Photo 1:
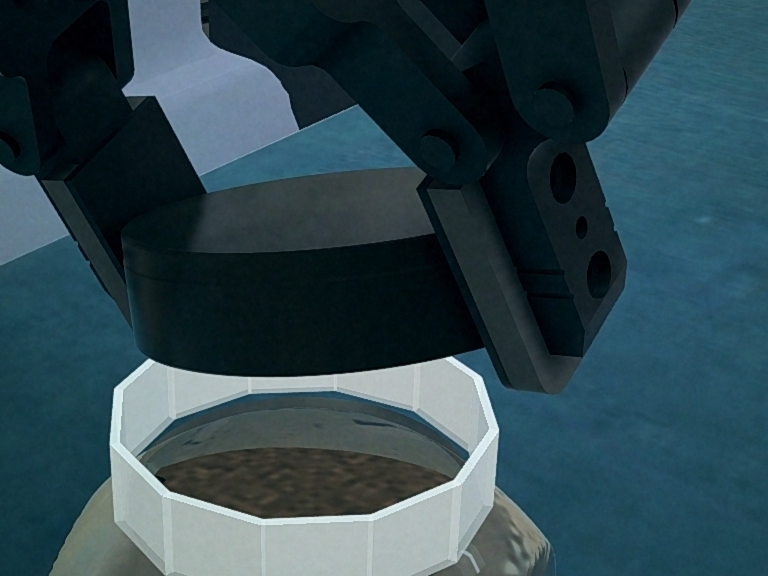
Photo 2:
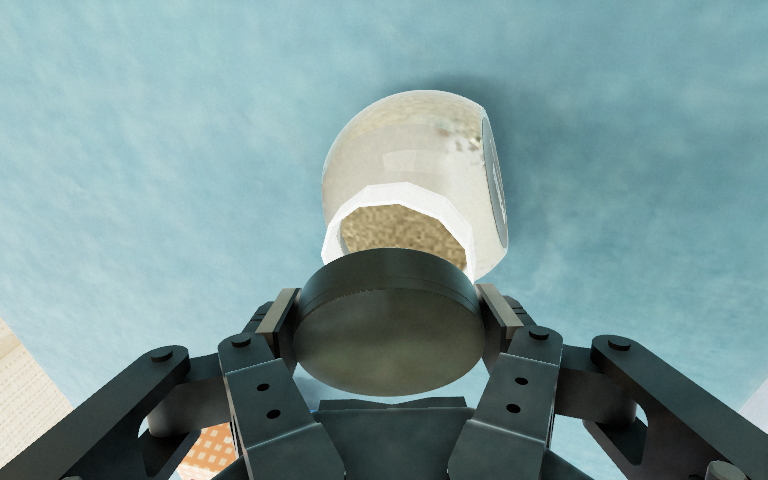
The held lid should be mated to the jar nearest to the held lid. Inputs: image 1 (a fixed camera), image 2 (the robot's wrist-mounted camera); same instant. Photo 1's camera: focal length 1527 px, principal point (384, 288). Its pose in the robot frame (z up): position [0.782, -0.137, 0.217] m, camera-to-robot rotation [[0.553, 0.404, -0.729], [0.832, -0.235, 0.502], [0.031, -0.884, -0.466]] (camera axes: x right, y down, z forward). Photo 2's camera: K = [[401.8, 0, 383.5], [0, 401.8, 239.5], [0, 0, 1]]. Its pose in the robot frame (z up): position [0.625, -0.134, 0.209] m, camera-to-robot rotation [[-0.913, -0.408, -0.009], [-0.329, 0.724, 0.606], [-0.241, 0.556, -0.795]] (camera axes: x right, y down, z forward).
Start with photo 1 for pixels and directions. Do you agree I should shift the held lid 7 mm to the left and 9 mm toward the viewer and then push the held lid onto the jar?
No. Tilt the held lid's tail end 7° to the right and 15° toward the viewer, pivoting on its leading end. Then make that move, and guide it straight on.

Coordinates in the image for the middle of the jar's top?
(303, 408)

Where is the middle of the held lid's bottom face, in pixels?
(349, 313)

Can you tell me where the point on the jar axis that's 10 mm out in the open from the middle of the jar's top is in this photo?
(304, 351)

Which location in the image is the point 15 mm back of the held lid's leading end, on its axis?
(339, 217)

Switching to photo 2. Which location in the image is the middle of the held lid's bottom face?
(388, 311)

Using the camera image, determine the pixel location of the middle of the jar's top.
(394, 268)

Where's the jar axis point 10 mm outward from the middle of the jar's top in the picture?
(388, 285)

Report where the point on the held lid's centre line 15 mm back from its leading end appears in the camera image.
(389, 346)

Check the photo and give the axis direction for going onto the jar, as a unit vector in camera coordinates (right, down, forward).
[0.24, -0.56, 0.80]

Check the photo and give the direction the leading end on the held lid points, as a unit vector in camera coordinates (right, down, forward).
[-0.01, -0.67, 0.74]

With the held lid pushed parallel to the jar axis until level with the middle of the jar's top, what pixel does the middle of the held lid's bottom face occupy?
(395, 290)

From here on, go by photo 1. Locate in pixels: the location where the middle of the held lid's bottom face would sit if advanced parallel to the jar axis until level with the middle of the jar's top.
(348, 377)

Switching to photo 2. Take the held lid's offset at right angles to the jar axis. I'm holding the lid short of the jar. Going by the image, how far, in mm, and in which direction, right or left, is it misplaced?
3 mm, right

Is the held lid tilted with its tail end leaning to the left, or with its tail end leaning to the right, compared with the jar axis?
right

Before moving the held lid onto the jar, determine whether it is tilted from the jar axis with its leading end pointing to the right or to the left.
left
